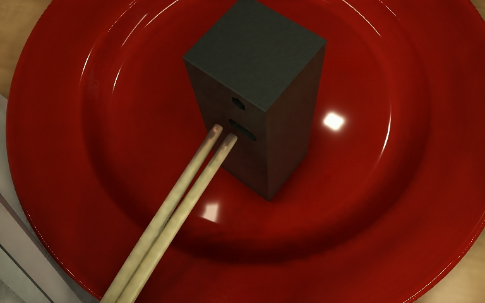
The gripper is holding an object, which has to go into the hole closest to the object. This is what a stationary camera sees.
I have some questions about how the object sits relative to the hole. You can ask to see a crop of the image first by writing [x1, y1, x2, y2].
[140, 70, 290, 220]
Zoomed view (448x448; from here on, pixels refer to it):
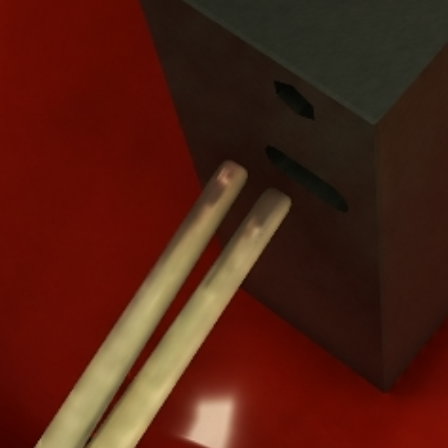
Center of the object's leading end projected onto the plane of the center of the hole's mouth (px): (275, 161)
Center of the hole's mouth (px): (306, 179)

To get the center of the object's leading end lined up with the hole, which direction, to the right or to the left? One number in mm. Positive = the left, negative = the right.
-4.4

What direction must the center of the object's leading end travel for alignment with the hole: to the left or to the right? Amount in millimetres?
4.4 mm right
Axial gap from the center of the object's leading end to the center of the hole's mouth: 3.0 mm

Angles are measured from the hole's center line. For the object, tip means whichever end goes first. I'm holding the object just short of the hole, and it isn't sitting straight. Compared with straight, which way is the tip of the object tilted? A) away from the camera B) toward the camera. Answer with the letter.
B

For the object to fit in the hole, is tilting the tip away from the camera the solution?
Yes

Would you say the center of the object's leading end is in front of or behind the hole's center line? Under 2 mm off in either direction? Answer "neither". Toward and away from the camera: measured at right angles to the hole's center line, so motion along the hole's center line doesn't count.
Behind

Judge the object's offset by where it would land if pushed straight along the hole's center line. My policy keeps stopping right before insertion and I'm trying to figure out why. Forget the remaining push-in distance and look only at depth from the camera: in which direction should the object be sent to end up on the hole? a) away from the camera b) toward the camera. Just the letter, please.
b
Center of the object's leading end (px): (260, 178)
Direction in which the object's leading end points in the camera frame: [0.54, -0.84, -0.01]
